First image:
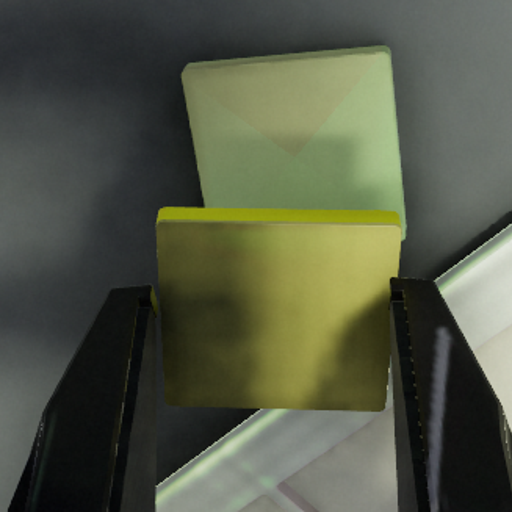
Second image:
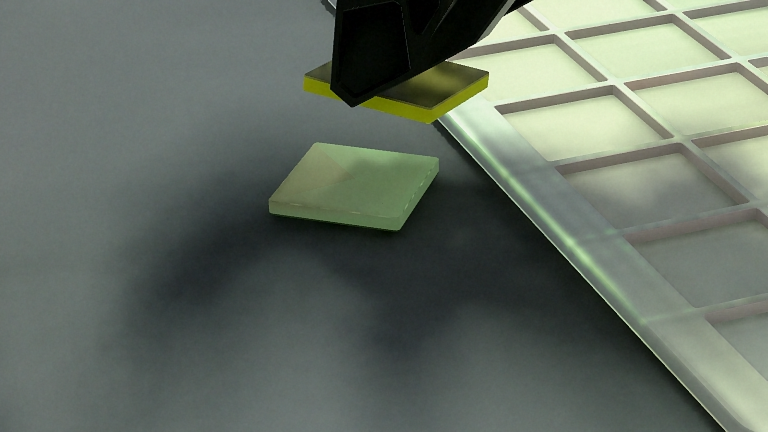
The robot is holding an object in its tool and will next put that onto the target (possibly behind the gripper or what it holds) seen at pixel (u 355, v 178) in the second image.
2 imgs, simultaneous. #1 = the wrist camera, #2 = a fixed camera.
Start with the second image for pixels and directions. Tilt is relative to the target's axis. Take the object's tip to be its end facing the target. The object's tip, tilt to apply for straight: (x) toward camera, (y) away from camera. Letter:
y
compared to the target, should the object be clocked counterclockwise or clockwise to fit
counterclockwise
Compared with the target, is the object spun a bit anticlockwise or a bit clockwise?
clockwise
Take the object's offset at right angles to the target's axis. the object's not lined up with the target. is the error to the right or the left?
to the right
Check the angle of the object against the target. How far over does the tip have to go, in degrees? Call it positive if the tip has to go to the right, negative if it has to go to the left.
+7°
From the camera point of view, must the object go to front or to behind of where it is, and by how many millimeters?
To behind, 3.9 mm
